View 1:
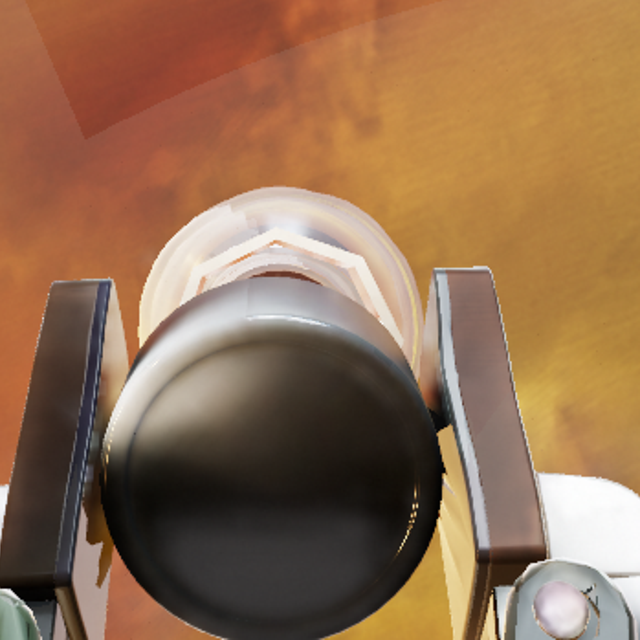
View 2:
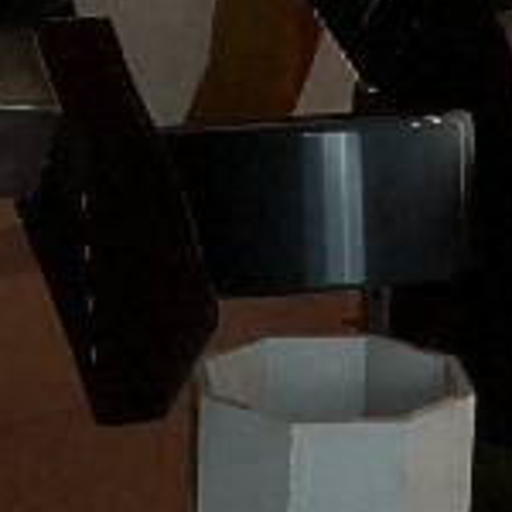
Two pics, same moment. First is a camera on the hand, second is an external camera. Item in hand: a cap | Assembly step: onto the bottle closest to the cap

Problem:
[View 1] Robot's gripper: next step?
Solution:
Swing the cap's tail end 15.1° toward the top of the picture, pivoting on its leading end. Move the cap 1.3 mm to the right and 8.0 mm toward the top of the picture. Then guide it straight on.
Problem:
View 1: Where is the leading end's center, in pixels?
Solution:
[271, 421]
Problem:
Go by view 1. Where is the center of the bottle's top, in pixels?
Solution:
[282, 348]
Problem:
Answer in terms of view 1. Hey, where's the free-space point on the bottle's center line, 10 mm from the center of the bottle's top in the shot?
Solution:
[283, 352]
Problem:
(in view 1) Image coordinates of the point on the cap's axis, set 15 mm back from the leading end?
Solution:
[272, 475]
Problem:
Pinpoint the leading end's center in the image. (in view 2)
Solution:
[314, 282]
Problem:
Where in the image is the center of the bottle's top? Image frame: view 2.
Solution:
[334, 375]
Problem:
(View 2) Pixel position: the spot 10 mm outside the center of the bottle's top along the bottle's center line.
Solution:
[337, 284]
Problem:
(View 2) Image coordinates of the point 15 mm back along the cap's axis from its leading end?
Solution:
[301, 140]
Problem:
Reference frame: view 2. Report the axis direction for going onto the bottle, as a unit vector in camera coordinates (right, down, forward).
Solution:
[-0.11, 0.94, 0.32]
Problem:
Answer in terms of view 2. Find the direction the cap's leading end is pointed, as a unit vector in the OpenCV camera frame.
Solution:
[0.06, 0.99, 0.12]
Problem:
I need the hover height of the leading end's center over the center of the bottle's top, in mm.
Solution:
7.6 mm
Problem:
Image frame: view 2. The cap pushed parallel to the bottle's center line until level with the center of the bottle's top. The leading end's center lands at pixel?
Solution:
[311, 350]
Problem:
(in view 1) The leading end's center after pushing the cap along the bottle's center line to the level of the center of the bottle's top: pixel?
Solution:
[270, 415]
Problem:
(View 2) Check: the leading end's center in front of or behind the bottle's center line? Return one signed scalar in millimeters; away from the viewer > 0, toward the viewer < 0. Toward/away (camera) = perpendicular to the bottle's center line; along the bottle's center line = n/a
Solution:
+7.8
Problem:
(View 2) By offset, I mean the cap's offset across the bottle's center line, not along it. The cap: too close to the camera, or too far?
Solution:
Too far
